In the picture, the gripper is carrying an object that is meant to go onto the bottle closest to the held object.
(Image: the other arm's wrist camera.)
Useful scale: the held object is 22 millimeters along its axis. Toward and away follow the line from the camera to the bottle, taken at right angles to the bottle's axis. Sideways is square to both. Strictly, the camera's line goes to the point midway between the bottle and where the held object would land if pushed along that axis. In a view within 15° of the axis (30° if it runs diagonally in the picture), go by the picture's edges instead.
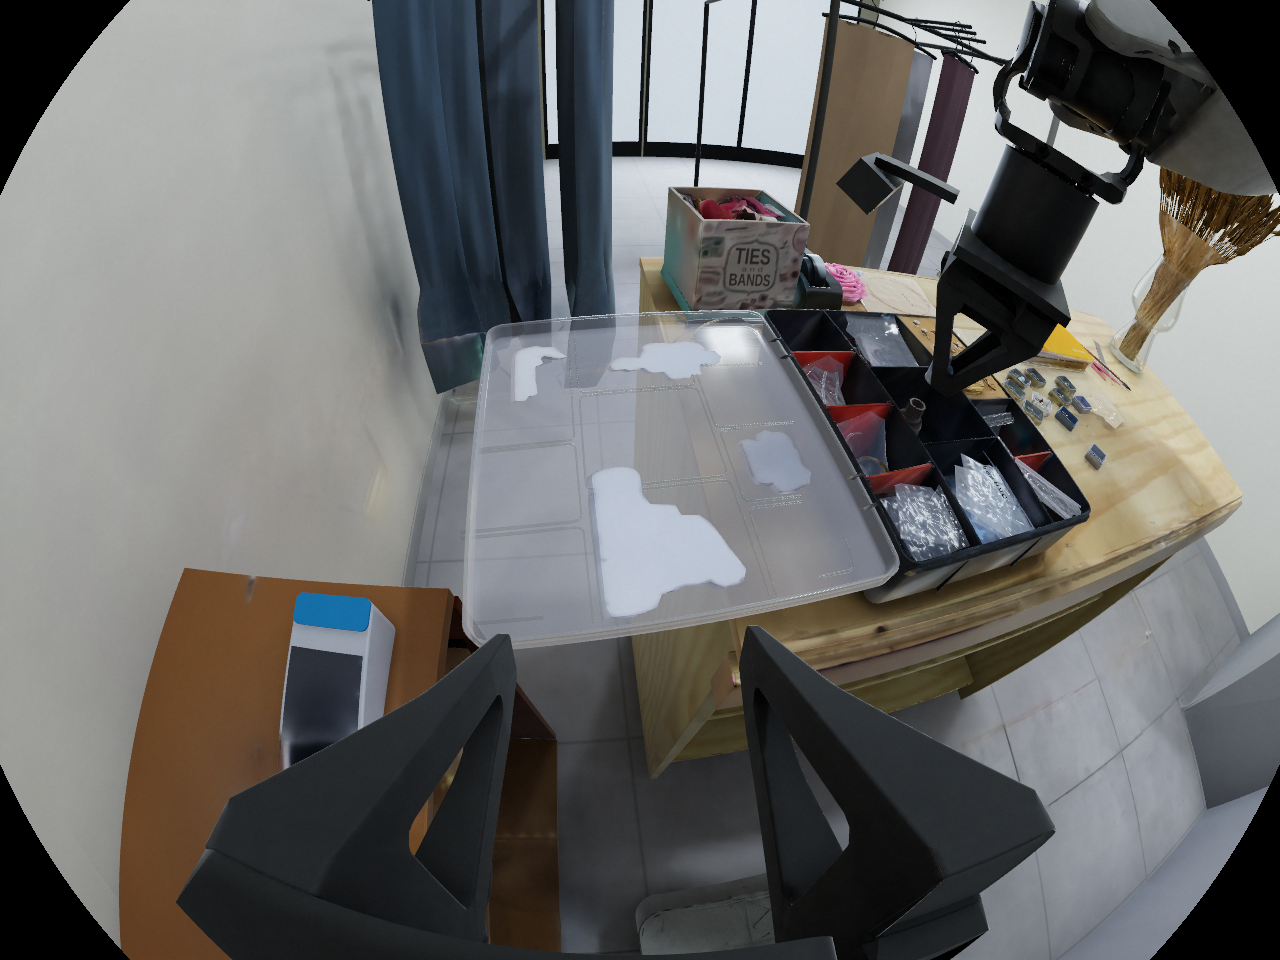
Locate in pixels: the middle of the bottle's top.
x=917, y=403
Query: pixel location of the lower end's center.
x=936, y=380
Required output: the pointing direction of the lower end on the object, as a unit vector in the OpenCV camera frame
[0.02, 0.60, 0.80]
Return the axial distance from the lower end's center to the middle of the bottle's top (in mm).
22.0 mm
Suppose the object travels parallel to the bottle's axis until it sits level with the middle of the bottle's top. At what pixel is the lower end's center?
x=923, y=405
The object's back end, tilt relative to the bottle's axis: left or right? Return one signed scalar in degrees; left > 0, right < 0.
0.5
